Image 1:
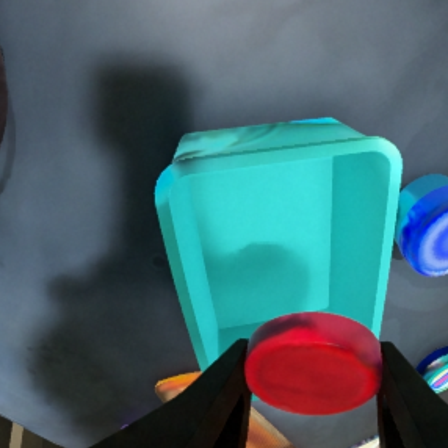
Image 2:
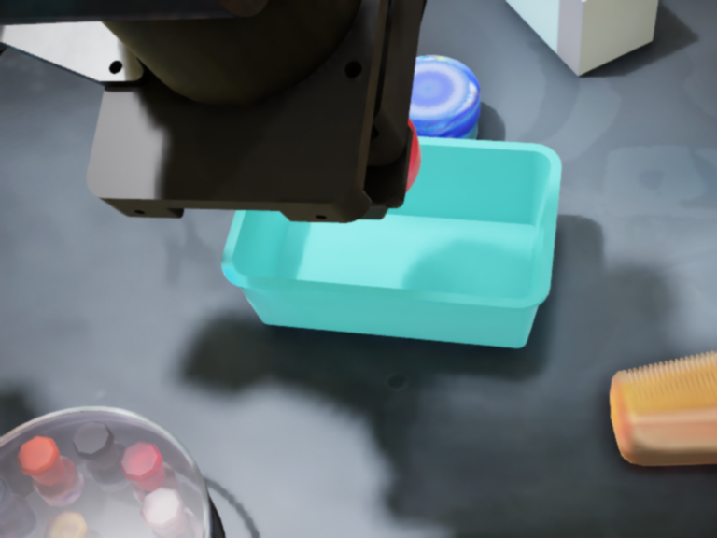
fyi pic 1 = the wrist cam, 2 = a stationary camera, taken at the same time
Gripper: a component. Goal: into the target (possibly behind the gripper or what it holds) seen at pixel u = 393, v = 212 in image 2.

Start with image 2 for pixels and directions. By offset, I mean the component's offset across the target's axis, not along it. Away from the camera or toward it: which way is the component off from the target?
away
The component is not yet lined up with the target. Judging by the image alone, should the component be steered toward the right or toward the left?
Toward the right
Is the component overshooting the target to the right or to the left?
left
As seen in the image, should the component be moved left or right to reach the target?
Right
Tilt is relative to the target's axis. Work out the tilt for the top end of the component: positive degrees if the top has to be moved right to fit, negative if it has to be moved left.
+5°
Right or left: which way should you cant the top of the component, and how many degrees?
Right, 5 degrees
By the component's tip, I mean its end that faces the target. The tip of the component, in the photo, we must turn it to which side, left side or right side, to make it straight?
left
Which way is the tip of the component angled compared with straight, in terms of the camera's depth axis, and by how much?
Away from the camera, 18°
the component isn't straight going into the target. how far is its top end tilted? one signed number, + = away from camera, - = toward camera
-18°
